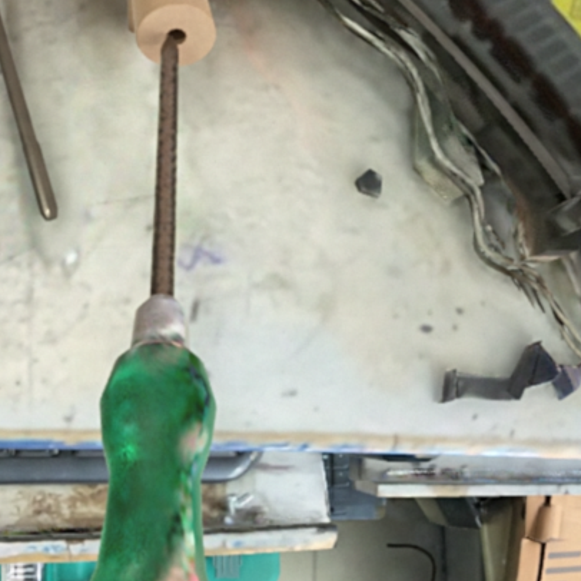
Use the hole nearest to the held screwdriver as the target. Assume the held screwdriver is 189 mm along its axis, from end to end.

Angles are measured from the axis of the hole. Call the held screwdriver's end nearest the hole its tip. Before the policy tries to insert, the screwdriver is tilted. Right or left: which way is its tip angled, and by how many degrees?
Right, 6 degrees
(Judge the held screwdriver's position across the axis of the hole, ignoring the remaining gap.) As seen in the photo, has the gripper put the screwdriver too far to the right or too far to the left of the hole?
It has put it too far to the left.
